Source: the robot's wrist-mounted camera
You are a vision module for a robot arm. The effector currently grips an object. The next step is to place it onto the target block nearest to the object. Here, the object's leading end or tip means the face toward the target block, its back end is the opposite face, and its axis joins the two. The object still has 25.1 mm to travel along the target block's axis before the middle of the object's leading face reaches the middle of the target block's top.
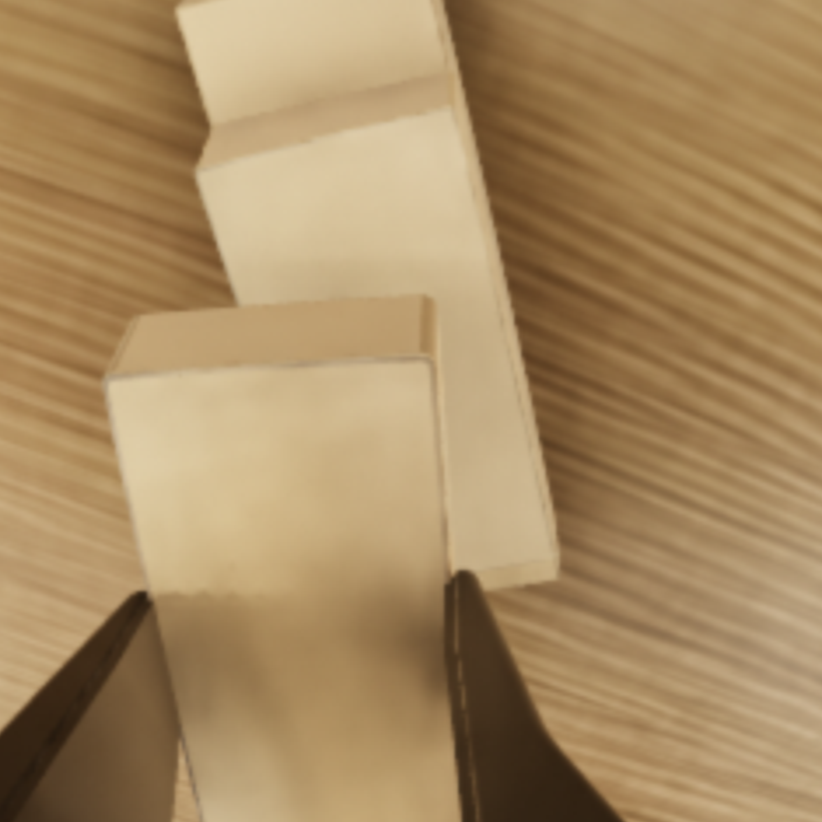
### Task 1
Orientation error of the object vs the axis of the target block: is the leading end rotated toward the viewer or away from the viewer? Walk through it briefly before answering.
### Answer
Leading end at [315, 569]
10 mm back along its center line: [306, 623]
If it were straight, that would be at [307, 629]
The difference has a component of 6.0 px toward the viewer
At about 7.58 px/mm, that's 6.0 / 7.58 = 0.8 mm
Its back end leans asin(0.8 / 10) = 5° that way, so its leading end points away from the viewer
Final answer: Away

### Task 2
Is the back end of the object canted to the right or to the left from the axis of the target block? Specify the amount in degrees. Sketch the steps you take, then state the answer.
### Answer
Leading end at [315, 569]
10 mm back along its center line: [306, 623]
If it were straight, that would be at [307, 629]
The difference has a component of 0.9 px to the left
At about 9.93 px/mm, that's 0.9 / 9.93 = 0.1 mm
Its back end leans asin(0.1 / 10) = 1° that way, so its leading end points to the right
Final answer: 1° left

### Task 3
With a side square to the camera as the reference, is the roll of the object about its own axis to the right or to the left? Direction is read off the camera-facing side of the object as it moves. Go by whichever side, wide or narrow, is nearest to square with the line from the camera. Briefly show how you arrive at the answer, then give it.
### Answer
Across its leading end, its midline runs from [179, 575] to [454, 562]
Square to the camera, that would run from [177, 548] to [452, 590]
So it's rolled about 14° to the left
Final answer: Left

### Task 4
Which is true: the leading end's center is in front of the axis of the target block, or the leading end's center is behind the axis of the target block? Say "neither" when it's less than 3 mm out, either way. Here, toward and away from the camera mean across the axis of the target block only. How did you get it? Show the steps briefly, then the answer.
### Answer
Leading end at [315, 569], target block at [387, 376]
Gap along the axis ≈ 25.1 mm
Pushed straight on, it lands at [332, 443]
Its miss has a component of 72.1 px away from the viewer
Scale that way ≈ 7.16 px/mm
Offset = 72.1 / 7.16 = 10.1 mm
Final answer: Behind

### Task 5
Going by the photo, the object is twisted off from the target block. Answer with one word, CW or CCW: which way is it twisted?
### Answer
CW
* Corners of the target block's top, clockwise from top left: [186, 165], [456, 104], [558, 561], [333, 599]
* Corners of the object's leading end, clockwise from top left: [130, 314], [436, 291], [468, 777], [222, 785]
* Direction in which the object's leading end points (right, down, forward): [0.04, -0.56, 0.83]
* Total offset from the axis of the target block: 11.6 mm
